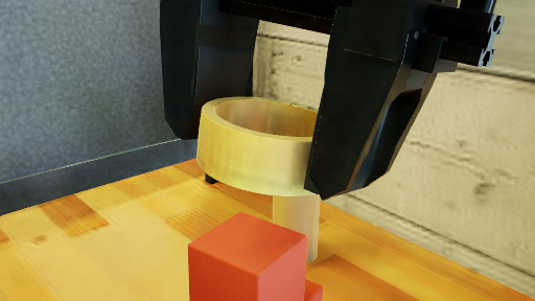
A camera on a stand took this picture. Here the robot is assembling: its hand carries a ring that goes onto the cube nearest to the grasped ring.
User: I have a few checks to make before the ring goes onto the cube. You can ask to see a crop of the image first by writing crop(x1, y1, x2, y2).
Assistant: crop(110, 1, 410, 301)
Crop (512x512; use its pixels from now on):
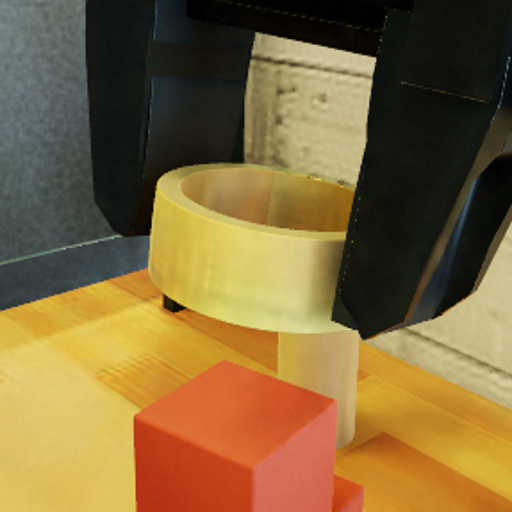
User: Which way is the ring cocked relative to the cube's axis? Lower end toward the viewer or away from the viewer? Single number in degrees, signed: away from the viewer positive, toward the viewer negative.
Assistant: -1
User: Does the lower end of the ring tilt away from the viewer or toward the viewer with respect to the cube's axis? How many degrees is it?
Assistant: toward, 1 degree
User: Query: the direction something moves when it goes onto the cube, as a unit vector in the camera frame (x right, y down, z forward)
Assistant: [-0.01, 0.93, 0.36]
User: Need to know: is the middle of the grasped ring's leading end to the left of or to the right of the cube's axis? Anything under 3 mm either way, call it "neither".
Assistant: right
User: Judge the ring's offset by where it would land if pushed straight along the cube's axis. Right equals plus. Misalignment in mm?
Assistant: 6 mm
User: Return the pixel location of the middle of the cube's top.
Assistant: [237, 405]
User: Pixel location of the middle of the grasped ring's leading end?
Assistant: [269, 280]
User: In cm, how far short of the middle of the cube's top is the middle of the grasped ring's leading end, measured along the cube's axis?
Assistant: 3.2 cm
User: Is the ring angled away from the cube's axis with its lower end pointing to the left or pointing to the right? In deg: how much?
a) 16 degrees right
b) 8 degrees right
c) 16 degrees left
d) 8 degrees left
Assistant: d
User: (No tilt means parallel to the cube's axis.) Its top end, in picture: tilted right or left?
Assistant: right
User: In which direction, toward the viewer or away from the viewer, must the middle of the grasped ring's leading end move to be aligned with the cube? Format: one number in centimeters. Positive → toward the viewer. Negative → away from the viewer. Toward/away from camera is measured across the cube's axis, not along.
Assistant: -1.3
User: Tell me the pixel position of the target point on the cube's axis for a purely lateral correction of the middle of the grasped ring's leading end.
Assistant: [236, 252]
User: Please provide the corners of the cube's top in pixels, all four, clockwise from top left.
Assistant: [130, 414], [224, 356], [339, 397], [253, 468]
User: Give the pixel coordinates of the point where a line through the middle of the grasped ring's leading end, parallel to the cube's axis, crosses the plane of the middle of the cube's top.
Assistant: [267, 443]
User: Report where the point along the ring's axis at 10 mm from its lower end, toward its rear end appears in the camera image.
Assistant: [278, 224]
